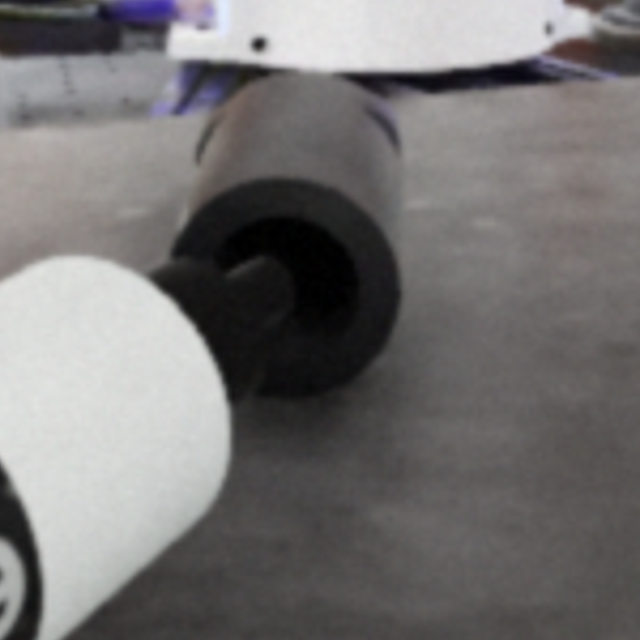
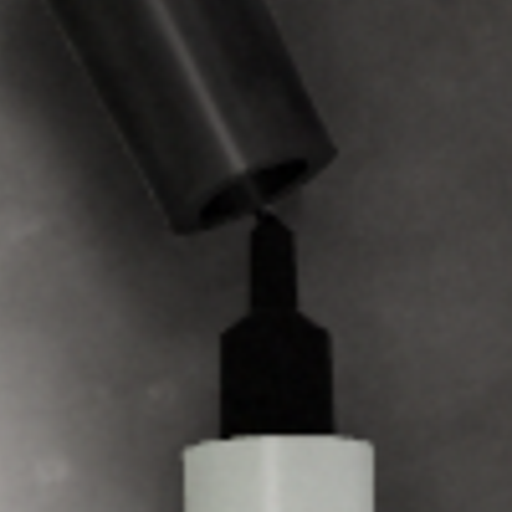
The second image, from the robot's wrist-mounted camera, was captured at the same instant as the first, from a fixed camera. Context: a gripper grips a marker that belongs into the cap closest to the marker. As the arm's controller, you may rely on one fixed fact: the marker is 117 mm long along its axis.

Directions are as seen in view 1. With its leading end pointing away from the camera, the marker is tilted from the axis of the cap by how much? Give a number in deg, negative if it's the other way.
-4

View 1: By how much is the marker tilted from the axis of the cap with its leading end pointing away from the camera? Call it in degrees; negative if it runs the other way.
-4

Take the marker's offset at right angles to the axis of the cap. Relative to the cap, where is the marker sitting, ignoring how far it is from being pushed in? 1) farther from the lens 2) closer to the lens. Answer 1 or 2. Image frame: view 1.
2

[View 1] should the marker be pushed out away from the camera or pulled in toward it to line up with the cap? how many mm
pushed out away from the camera, 2 mm

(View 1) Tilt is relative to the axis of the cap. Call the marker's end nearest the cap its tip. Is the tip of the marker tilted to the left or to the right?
The tip is tilted to the right.
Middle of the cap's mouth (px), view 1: (282, 290)
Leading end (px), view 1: (283, 276)
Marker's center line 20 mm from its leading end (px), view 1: (109, 394)
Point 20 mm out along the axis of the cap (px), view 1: (260, 422)
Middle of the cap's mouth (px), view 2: (254, 189)
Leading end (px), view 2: (270, 210)
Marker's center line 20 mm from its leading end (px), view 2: (277, 439)
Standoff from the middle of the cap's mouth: 0.003 m
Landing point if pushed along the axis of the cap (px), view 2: (256, 182)
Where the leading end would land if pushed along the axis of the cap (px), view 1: (285, 262)

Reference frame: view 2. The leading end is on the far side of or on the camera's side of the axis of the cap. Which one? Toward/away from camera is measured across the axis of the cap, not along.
Camera's side
